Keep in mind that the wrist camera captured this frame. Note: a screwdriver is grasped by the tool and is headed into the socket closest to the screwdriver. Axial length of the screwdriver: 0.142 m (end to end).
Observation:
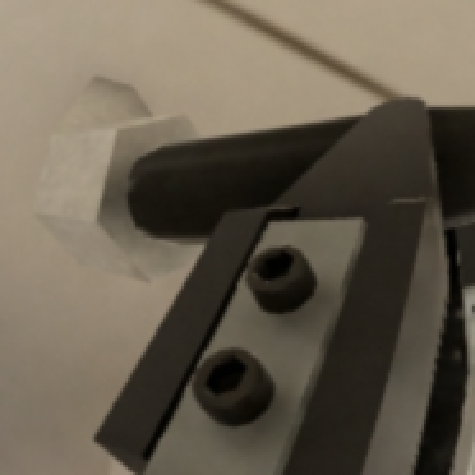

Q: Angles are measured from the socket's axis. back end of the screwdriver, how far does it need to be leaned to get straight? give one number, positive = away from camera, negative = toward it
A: -14.0°
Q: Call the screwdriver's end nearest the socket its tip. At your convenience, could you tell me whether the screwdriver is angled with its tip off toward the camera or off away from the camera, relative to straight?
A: Toward
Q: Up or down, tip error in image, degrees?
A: Down 4.8°
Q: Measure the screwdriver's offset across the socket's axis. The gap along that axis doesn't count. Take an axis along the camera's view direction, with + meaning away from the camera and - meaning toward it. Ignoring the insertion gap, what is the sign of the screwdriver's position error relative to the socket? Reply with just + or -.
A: -
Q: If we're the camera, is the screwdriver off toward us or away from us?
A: toward us
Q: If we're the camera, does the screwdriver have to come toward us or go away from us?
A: away from us
